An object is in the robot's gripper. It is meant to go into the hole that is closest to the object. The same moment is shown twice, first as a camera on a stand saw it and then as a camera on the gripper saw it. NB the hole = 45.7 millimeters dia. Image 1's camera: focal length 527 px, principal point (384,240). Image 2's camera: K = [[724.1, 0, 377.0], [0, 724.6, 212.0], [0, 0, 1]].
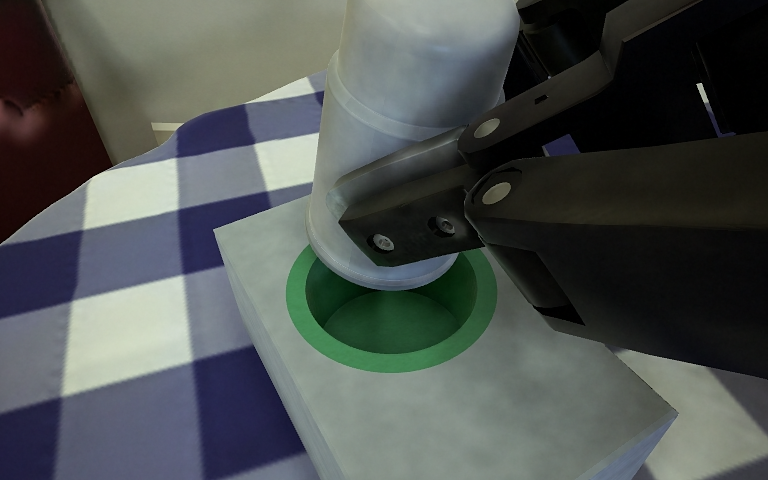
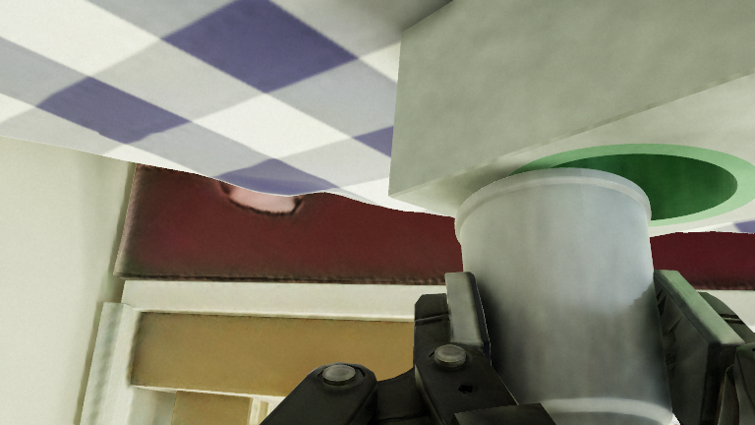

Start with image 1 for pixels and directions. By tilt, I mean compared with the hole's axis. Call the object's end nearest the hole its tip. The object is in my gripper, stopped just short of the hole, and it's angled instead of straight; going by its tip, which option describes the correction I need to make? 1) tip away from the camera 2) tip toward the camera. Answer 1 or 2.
2
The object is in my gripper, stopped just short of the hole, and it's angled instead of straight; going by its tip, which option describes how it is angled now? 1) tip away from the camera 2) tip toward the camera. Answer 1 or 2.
1
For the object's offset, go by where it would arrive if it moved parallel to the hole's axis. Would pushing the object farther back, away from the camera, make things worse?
Yes
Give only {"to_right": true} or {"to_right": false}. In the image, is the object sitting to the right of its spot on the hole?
{"to_right": false}
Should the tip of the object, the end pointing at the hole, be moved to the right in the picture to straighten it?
Yes
